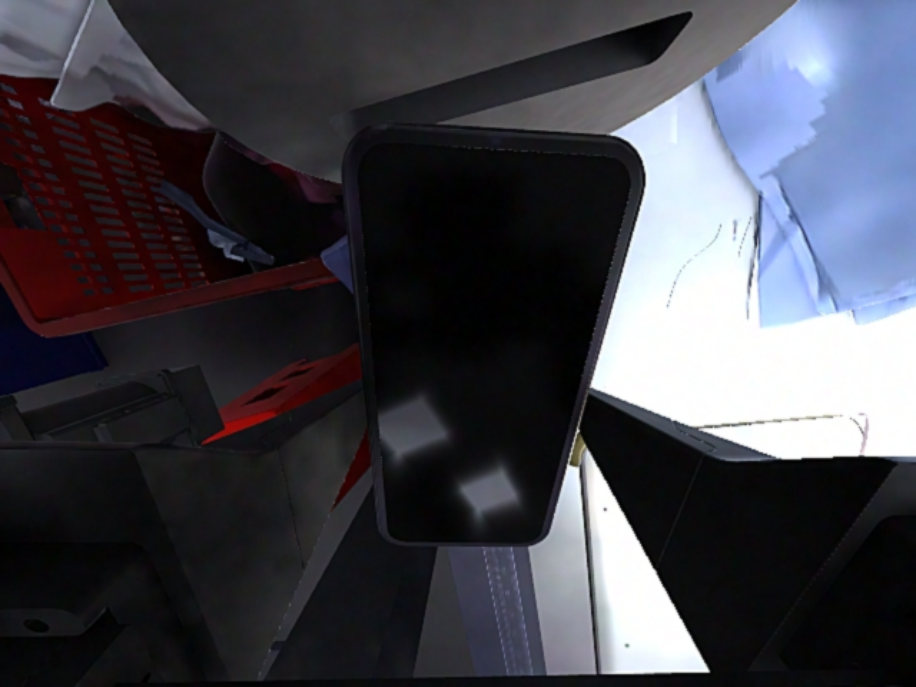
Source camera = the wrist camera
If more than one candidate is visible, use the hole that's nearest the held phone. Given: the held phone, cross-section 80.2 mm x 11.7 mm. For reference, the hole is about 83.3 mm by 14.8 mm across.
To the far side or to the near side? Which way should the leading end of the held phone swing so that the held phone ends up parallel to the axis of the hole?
far side
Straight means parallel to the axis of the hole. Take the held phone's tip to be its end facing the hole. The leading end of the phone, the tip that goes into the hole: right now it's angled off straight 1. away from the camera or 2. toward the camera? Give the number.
2
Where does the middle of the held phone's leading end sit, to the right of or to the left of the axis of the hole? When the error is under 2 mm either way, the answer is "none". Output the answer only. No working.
none
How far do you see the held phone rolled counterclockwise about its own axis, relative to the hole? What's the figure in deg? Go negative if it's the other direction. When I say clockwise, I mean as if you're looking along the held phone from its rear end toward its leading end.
-6
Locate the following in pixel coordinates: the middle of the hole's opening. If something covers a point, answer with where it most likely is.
(493, 90)
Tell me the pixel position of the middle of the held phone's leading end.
(497, 132)
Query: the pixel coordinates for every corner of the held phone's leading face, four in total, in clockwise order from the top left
(362, 116), (635, 133), (611, 146), (374, 131)
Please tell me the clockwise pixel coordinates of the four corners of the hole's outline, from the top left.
(323, 118), (701, 6), (656, 62), (352, 146)
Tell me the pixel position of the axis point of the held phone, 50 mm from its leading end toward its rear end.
(481, 317)
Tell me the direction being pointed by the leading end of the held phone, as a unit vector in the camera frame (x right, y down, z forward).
[0.05, -0.92, -0.39]
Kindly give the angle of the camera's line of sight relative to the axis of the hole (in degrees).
62 degrees
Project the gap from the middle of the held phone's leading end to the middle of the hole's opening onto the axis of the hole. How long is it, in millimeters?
9.0 mm
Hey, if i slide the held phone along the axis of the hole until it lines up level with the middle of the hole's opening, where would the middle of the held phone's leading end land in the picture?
(492, 92)
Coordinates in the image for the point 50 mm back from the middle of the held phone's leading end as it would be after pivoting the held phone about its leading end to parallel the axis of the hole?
(522, 321)
